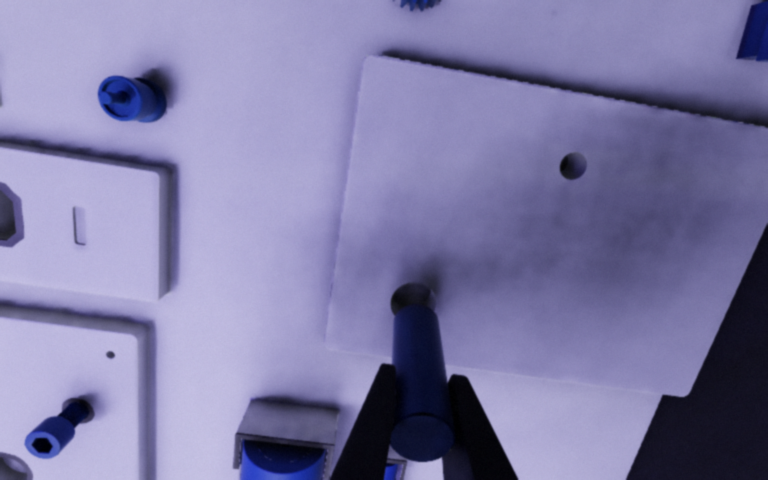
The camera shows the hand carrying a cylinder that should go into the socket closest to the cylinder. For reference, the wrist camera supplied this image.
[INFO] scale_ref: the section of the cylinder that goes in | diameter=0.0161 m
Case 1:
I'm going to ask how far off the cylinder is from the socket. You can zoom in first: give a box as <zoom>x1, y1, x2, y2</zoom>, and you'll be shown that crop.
<zoom>290, 220, 530, 460</zoom>
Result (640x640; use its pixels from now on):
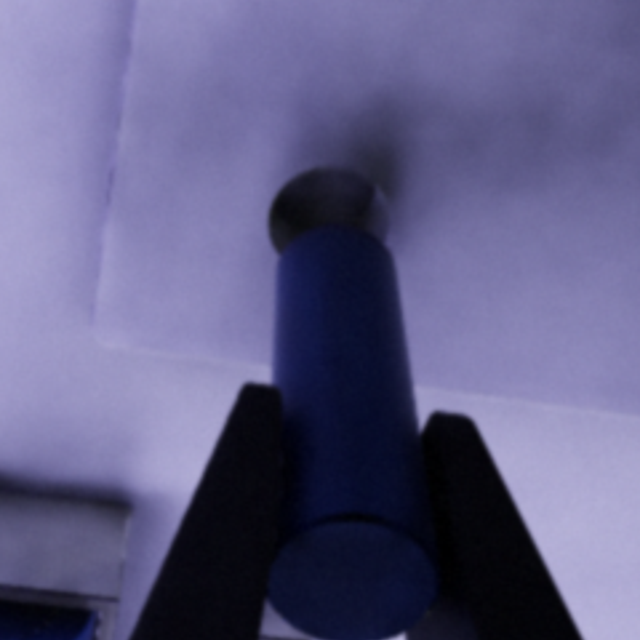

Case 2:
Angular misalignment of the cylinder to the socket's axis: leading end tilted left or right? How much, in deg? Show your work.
Leading end at (335, 274)
30 mm back along its center line: (344, 433)
If it were straight, that would be at (362, 413)
The difference has a component of 21.8 px left
At about 9.39 px/mm, that's 21.8 / 9.39 = 2.3 mm
Its back end leans asin(2.3 / 30) = 4° that way, so its leading end points right
Answer: 4° right

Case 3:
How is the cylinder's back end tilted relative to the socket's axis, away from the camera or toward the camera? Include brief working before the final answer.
If it were straight, the cylinder would be seen about 29° from end-on
It's seen about 34° from end-on
Its back end leans 34 - 29 = 5° away from the camera, so its leading end points toward the camera
Answer: Away

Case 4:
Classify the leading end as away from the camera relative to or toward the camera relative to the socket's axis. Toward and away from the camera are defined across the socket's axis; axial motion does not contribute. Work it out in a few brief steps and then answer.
Leading end at (335, 274), socket at (329, 223)
Gap along the axis ≈ 8.1 mm
Pushed straight in, it lands at (330, 246)
Its miss has a component of 23.0 px away from the camera
Scale that way ≈ 6.48 px/mm
Offset = 23.0 / 6.48 = 3.5 mm
Answer: Away

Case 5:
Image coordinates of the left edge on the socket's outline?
(269, 234)

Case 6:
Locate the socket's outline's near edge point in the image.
(318, 168)

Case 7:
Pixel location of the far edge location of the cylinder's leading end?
(346, 324)

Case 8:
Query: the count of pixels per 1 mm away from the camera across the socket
6.5

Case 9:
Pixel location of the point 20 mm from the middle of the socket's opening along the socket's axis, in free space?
(344, 296)

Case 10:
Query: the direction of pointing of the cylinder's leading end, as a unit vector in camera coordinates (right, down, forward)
[0.04, -0.37, 0.93]

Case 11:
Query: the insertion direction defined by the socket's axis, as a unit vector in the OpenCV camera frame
[-0.02, -0.29, 0.96]

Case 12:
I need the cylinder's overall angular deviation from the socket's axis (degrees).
6
